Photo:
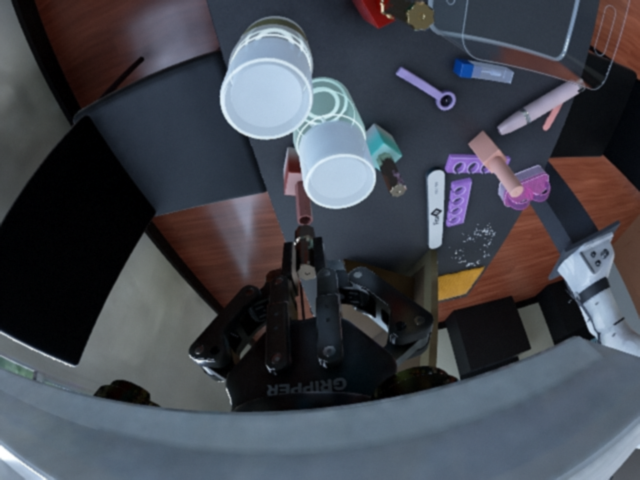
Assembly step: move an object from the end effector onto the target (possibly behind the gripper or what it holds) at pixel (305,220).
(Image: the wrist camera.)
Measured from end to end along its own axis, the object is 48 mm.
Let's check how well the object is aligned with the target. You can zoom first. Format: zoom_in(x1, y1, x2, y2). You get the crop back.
zoom_in(260, 190, 360, 290)
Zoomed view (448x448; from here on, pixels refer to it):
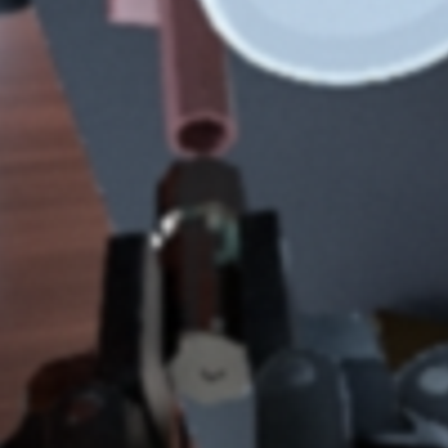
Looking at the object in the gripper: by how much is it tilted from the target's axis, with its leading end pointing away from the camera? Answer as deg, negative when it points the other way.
15
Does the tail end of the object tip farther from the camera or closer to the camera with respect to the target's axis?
Closer
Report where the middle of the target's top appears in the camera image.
(202, 136)
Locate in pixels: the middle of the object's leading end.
(201, 190)
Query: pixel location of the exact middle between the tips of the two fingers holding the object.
(205, 268)
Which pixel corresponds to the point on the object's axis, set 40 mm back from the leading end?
(210, 337)
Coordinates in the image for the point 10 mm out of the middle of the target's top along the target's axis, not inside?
(205, 177)
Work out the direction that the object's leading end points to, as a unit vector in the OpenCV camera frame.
[-0.08, -0.61, 0.79]
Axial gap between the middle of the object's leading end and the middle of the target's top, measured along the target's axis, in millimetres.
9.9 mm
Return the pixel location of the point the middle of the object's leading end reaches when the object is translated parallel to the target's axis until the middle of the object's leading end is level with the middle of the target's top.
(198, 150)
